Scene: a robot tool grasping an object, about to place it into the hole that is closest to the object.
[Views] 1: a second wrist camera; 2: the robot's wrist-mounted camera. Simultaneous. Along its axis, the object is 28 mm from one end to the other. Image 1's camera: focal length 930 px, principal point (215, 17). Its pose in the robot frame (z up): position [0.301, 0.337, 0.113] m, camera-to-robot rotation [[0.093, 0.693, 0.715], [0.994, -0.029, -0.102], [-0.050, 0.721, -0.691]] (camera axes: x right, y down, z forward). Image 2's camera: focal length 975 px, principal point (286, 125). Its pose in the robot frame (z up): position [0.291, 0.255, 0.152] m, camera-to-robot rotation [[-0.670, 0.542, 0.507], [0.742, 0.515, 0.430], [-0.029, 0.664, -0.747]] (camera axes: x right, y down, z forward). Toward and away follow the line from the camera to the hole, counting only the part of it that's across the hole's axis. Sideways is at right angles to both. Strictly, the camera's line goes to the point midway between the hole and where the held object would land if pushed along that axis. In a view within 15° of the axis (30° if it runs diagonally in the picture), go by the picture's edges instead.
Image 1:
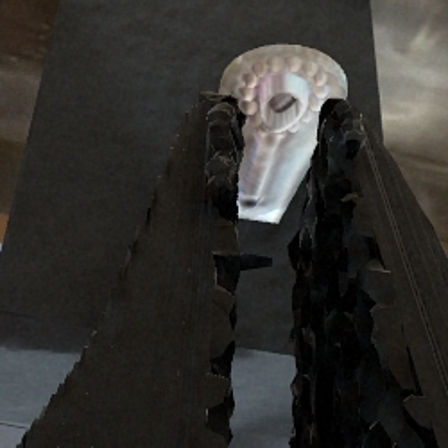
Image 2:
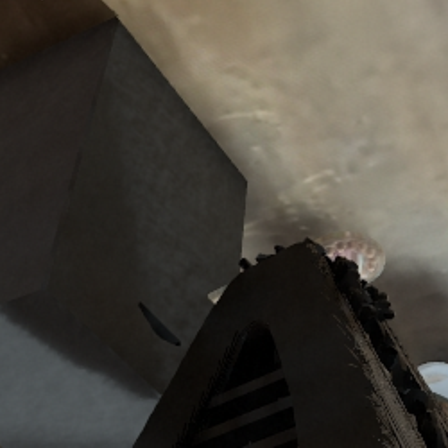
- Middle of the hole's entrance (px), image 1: (224, 260)
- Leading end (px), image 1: (240, 215)
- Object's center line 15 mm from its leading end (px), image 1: (268, 135)
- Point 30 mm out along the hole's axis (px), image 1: (298, 117)
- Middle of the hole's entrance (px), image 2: (159, 328)
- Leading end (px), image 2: (224, 310)
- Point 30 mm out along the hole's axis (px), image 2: (322, 275)
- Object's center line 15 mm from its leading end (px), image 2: (304, 277)
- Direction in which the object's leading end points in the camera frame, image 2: [-0.84, 0.40, 0.38]
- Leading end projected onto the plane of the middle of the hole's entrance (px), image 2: (152, 333)
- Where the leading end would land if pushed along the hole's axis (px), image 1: (212, 272)
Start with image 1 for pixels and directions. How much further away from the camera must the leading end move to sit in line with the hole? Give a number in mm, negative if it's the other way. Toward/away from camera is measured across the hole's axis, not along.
2.2
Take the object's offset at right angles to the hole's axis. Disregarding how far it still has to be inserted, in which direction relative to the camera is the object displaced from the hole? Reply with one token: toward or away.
toward
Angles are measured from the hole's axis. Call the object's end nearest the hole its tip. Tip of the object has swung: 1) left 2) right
2
